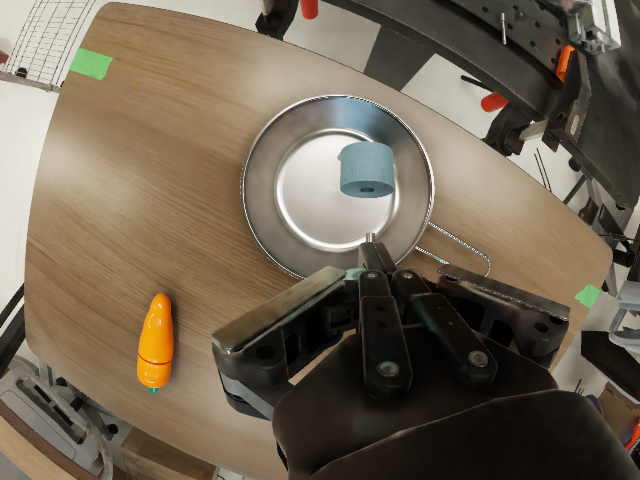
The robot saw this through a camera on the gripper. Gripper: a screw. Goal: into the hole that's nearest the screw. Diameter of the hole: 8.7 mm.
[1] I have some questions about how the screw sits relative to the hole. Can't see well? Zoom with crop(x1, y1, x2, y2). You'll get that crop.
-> crop(300, 170, 400, 270)
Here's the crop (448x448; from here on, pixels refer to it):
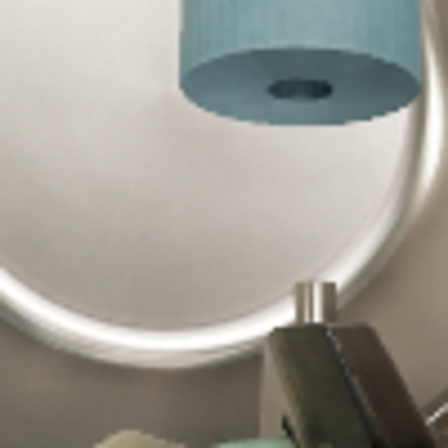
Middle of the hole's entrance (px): (300, 90)
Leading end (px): (314, 282)
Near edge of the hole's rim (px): (300, 78)
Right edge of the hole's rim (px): (334, 90)
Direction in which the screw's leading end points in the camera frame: [-0.03, -0.99, 0.10]
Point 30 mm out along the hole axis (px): (297, 316)

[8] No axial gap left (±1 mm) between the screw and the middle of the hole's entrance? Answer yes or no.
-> No
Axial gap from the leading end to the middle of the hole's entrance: 26 mm
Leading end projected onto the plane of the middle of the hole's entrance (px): (315, 91)

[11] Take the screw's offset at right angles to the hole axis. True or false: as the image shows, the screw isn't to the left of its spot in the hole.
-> True

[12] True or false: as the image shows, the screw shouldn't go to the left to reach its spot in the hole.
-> False

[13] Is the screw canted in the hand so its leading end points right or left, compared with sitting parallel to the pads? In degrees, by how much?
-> Unclear from this view: probably between 15° left and 14° right. A closer look or another angle would help.

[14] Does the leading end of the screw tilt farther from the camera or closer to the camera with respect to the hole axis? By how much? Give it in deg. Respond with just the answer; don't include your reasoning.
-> 5° closer

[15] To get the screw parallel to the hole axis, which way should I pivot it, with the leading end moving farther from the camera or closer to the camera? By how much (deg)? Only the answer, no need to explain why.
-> 5° farther
